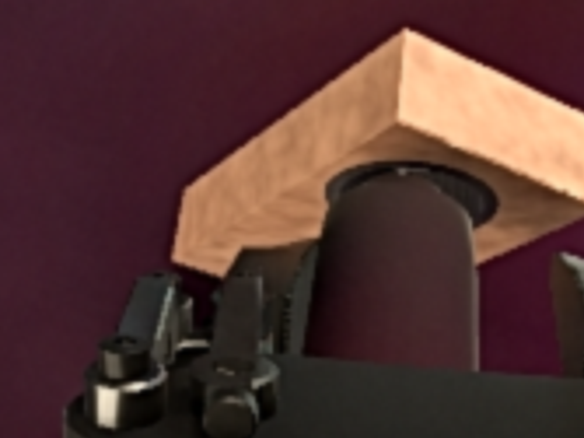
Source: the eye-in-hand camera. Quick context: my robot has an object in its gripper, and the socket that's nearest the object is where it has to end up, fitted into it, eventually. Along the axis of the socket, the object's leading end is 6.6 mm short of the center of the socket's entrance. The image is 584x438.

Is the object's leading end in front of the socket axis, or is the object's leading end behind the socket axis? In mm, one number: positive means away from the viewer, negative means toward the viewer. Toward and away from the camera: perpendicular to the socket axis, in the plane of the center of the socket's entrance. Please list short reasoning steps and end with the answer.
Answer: Leading end at (401, 196), socket at (411, 201)
Gap along the axis ≈ 6.6 mm
Pushed straight in, it lands at (403, 169)
Its miss has a component of 30.8 px toward the viewer
Scale that way ≈ 1.94 px/mm
Offset = 30.8 / 1.94 = 15.9 mm
Answer: -15.9
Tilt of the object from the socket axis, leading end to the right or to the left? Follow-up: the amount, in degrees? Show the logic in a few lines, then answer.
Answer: Leading end at (401, 196)
30 mm back along its center line: (391, 311)
If it were straight, that would be at (389, 325)
The difference has a component of 0.5 px to the right
At about 4.86 px/mm, that's 0.5 / 4.86 = 0.1 mm
Its rear end leans asin(0.1 / 30) = 0° that way
Answer: 0°
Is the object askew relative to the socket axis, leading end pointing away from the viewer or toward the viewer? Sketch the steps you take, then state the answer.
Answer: If it were straight, the object would be seen about 64° from end-on
It's seen about 51° from end-on
Its rear end leans 64 - 51 = 13° toward the viewer, so its leading end points away from the viewer
Answer: Away
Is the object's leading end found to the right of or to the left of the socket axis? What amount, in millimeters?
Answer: 2.4 mm left
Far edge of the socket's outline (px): (408, 231)
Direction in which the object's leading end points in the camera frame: [0.08, -0.72, 0.69]
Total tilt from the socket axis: 13°
